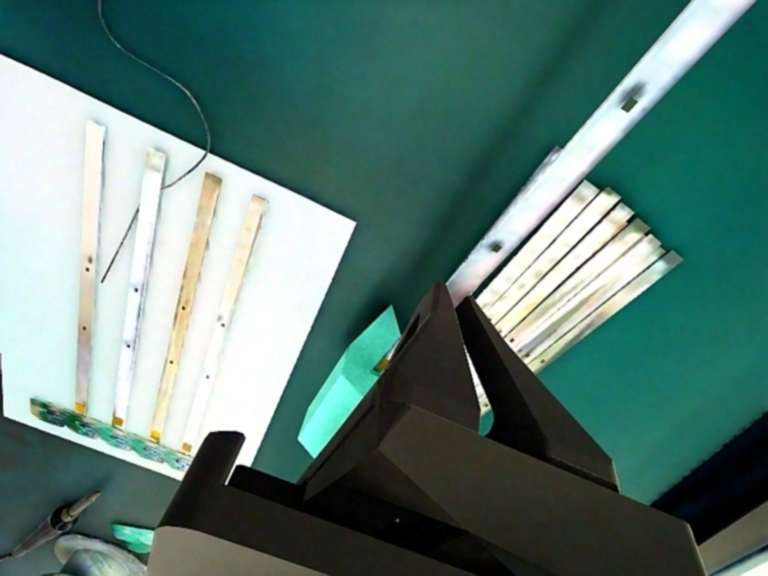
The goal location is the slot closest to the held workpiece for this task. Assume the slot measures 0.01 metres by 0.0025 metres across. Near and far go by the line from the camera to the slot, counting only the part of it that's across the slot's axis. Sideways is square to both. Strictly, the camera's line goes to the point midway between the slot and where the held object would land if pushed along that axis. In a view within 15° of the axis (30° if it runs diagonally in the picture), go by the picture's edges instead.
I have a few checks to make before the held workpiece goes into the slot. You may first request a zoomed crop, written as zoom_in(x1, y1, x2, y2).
zoom_in(330, 330, 430, 430)
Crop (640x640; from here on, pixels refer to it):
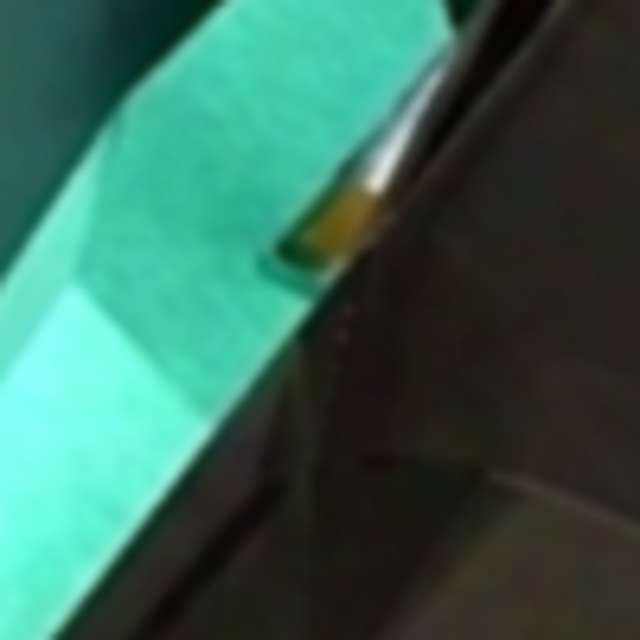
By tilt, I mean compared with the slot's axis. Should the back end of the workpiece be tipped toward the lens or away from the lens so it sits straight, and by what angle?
Away from the lens, 18°
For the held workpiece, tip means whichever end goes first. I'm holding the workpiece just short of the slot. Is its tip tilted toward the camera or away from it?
Away from the camera.
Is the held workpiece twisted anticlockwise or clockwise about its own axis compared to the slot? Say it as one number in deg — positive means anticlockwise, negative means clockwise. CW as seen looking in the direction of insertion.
2
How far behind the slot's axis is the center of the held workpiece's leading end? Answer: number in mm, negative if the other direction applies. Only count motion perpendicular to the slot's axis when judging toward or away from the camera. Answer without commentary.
0.2
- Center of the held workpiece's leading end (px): [329, 270]
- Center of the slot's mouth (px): [316, 292]
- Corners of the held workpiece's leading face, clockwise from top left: [276, 240], [386, 286], [382, 301], [272, 255]
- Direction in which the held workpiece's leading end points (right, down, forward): [-0.39, 0.56, 0.73]
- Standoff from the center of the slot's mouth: 2.2 mm
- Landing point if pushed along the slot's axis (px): [315, 289]
